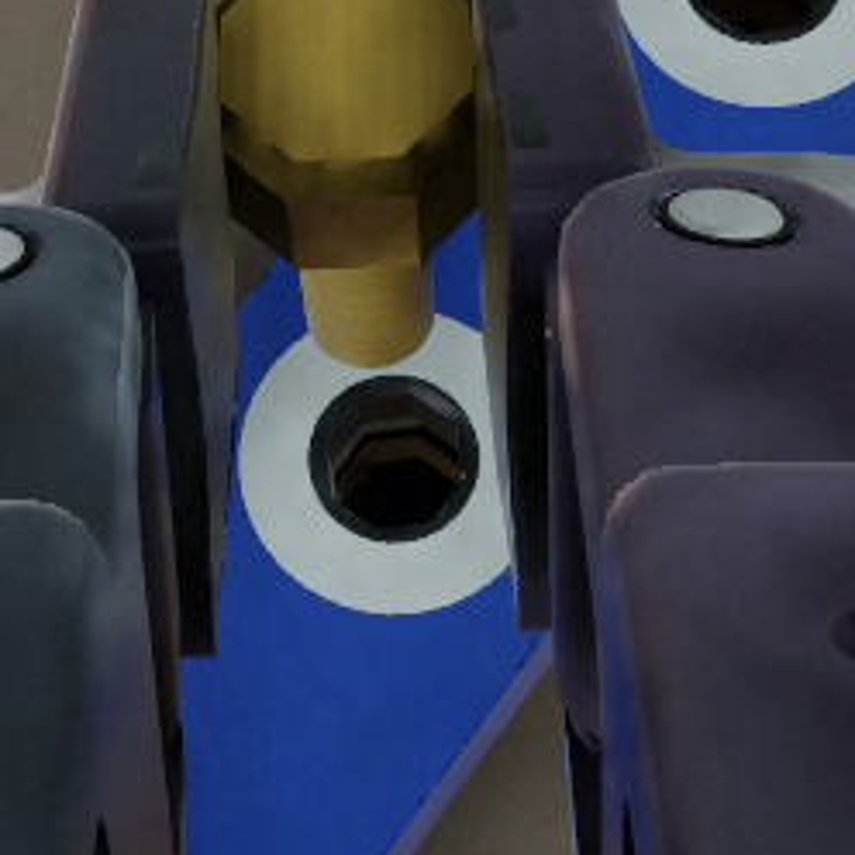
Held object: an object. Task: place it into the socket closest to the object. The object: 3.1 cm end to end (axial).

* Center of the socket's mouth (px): (392, 457)
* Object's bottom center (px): (372, 325)
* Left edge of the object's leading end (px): (312, 327)
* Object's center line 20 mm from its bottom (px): (355, 159)
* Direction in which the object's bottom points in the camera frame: [0.10, 0.52, 0.85]
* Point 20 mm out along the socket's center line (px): (380, 386)
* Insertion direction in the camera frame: [0.10, 0.33, 0.94]
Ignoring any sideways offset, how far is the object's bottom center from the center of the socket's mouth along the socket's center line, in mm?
Hard to tell from nearly end-on: roughly 8 to 26 mm. A look from the side would help.
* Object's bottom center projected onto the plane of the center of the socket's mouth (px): (381, 383)
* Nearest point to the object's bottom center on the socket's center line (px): (383, 405)
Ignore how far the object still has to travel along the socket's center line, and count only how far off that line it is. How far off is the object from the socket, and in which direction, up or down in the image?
5 mm up
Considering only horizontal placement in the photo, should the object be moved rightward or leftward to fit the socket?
It should be moved rightward.
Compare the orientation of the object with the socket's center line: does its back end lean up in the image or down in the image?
Up
